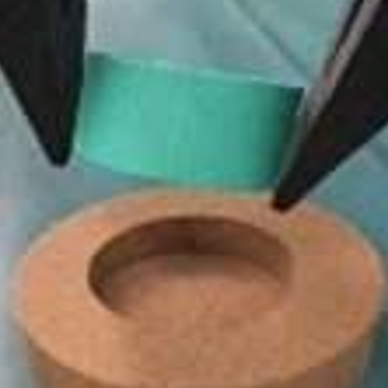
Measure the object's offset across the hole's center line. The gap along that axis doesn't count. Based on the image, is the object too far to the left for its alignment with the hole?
Yes
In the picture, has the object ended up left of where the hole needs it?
Yes
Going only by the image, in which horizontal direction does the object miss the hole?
Leftward
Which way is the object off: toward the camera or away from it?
Away from the camera, 5 mm.
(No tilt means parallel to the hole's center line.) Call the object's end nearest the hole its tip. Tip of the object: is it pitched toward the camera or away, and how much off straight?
Toward, 16.6°
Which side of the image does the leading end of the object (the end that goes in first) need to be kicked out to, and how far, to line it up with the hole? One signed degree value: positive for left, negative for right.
-13.6°
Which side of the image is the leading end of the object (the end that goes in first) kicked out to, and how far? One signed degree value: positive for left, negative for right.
13.6°
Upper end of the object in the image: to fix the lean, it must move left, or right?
left
